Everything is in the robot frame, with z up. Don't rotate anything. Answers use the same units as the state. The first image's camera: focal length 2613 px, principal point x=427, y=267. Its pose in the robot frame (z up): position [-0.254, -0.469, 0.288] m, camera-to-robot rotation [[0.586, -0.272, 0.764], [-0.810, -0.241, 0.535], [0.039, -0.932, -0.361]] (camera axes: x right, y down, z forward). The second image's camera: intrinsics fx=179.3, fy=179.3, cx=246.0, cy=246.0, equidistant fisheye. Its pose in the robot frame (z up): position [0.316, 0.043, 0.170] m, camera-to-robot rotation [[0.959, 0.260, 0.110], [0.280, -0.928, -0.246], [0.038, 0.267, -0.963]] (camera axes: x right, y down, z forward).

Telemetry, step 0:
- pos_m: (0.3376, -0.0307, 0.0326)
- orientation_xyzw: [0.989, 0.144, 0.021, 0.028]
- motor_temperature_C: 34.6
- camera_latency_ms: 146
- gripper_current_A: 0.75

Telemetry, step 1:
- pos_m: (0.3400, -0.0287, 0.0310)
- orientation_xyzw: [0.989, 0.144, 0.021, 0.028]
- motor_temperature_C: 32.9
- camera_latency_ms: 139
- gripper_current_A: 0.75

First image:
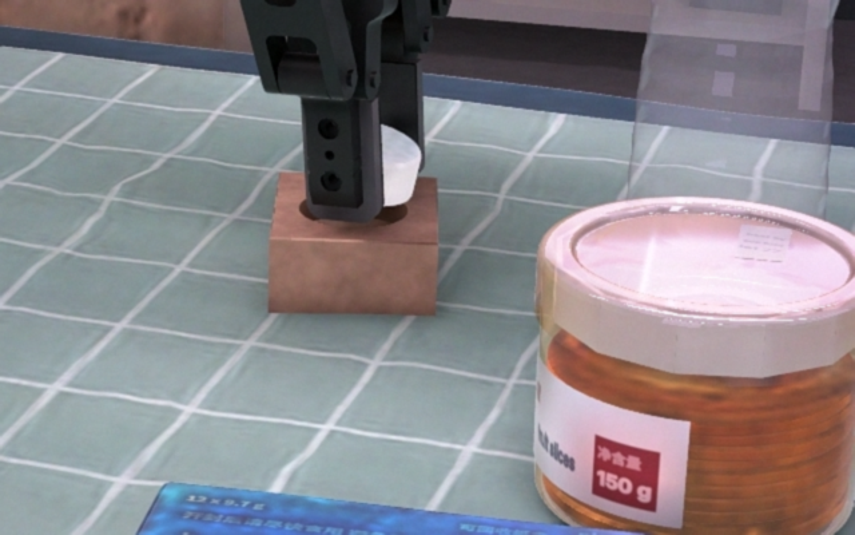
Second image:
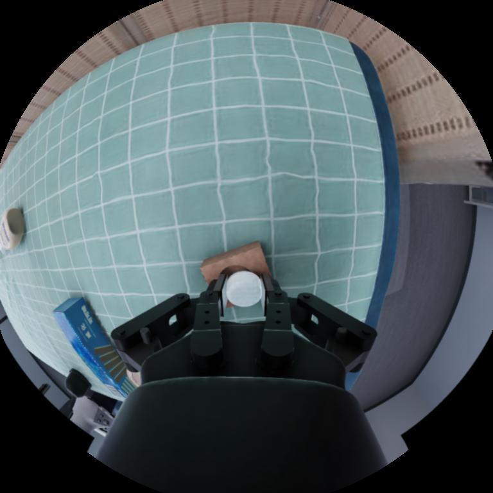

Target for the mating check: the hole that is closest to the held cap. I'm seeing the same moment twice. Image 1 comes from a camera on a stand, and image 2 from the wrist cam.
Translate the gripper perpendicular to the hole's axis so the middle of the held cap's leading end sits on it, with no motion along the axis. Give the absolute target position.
(0.3332, -0.0306, 0.0310)
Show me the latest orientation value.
[0.989, 0.144, 0.021, 0.028]
